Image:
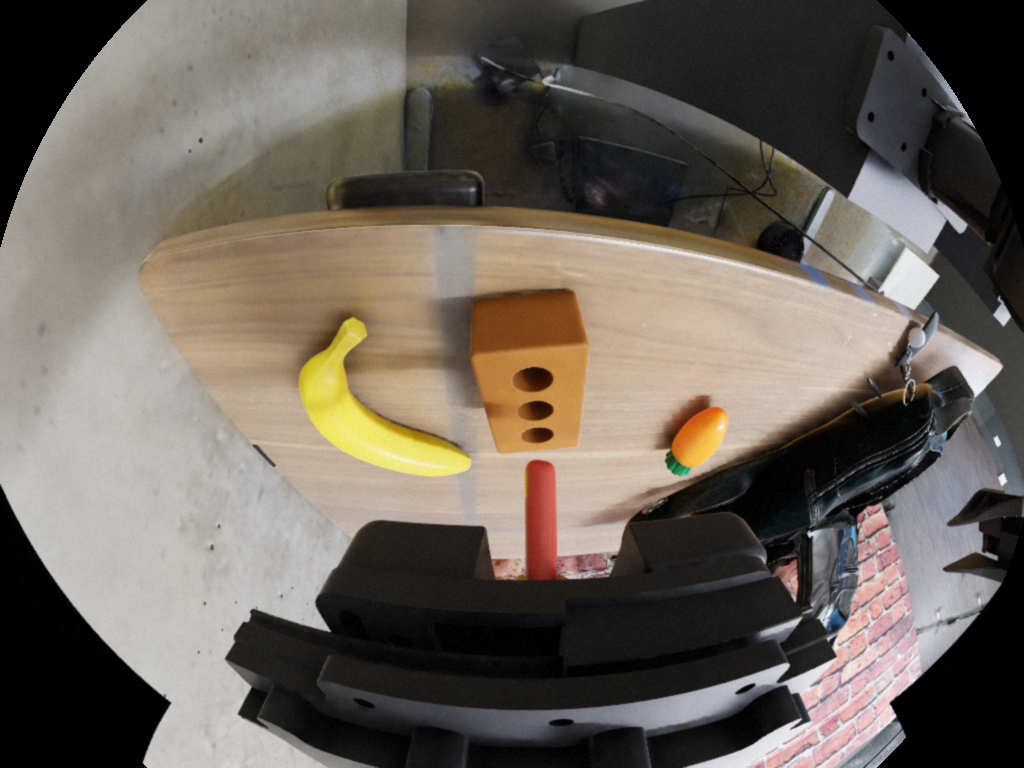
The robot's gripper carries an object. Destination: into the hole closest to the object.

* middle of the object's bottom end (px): (539, 462)
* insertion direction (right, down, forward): [-0.04, -0.79, 0.61]
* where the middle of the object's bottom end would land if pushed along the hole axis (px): (534, 406)
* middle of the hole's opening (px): (535, 411)
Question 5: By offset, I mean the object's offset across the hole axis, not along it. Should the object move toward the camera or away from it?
away
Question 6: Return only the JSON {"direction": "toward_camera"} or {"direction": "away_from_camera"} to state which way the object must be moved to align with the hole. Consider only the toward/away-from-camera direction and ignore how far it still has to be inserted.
{"direction": "away_from_camera"}
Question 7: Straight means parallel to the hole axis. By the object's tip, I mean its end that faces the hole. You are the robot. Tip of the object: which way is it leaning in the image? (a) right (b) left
a
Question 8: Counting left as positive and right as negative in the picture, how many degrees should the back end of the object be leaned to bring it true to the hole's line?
-8°
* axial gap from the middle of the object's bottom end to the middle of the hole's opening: 33 mm
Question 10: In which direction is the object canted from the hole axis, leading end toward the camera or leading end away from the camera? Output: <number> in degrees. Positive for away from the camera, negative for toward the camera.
1
